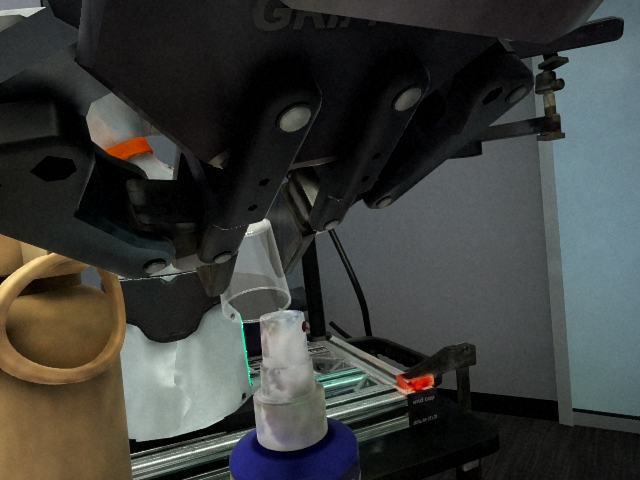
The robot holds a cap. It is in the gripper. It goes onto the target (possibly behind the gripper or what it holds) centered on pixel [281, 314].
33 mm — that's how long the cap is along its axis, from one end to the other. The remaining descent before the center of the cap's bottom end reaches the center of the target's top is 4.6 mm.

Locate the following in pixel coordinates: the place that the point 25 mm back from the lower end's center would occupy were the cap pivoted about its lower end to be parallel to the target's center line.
(251, 241)
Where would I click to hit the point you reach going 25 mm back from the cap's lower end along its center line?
(245, 245)
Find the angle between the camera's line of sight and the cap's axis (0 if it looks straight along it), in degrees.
62.7 deg
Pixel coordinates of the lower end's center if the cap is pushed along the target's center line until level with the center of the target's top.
(258, 316)
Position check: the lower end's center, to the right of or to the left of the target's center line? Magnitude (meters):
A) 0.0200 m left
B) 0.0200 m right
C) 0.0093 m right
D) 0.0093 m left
D
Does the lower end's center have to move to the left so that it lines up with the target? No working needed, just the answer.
no
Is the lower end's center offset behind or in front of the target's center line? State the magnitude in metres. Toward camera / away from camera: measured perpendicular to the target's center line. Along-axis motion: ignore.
behind, 0.0026 m
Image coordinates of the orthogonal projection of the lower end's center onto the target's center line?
(280, 303)
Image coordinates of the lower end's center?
(256, 304)
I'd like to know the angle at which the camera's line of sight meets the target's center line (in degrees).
78.7 deg
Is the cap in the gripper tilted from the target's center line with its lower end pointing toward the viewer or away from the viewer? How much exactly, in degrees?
away, 18.0 deg
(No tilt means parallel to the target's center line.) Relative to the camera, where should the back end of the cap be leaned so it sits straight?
Away from the camera
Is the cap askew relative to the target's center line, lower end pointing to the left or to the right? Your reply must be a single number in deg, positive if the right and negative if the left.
4.3
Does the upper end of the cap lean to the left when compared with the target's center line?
yes
